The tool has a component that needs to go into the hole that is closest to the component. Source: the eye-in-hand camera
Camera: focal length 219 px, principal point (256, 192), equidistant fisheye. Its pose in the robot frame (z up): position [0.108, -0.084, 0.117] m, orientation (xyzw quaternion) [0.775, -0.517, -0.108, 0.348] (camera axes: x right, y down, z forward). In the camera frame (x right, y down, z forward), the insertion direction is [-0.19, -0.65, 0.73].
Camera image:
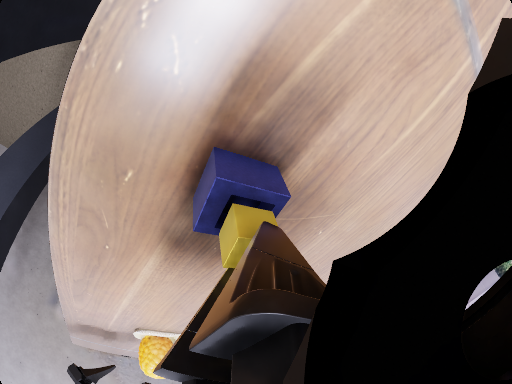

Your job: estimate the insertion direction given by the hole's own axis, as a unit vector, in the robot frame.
[0.00, 0.00, -1.00]
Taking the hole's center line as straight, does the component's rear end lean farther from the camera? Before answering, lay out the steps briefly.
If it were straight, the component would be seen about 50° from end-on
It's seen about 46° from end-on
Its rear end leans 50 - 46 = 4° closer to the camera, so its leading end points farther from the camera
Answer: No
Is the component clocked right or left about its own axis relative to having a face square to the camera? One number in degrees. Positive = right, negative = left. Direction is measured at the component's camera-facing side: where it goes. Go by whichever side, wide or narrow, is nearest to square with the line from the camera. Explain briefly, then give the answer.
Across its leading end, its midline runs from (225, 219) to (264, 226)
Square to the camera, that would run from (224, 227) to (266, 218)
So it's rolled about 31° right
Answer: 31
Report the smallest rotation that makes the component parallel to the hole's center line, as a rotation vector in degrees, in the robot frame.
[2, -4, 0]
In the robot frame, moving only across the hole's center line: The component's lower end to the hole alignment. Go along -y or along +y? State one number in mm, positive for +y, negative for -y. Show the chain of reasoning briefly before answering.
Move right ≈ 0.1 mm, along [0.54, -0.84, 0.00]
Move farther from the camera ≈ -0.1 mm, along [-0.84, -0.54, 0.00]
y: 0.1 × -0.84 + -0.1 × -0.54 = 0.0 mm
Answer: 0.0
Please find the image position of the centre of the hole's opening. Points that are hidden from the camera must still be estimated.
(244, 216)
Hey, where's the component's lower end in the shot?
(245, 222)
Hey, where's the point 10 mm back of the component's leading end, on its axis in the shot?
(248, 235)
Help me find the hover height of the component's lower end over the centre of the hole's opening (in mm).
4.7
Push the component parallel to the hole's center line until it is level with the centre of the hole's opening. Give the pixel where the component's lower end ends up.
(244, 216)
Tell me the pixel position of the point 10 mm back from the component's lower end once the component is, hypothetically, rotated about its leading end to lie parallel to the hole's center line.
(248, 236)
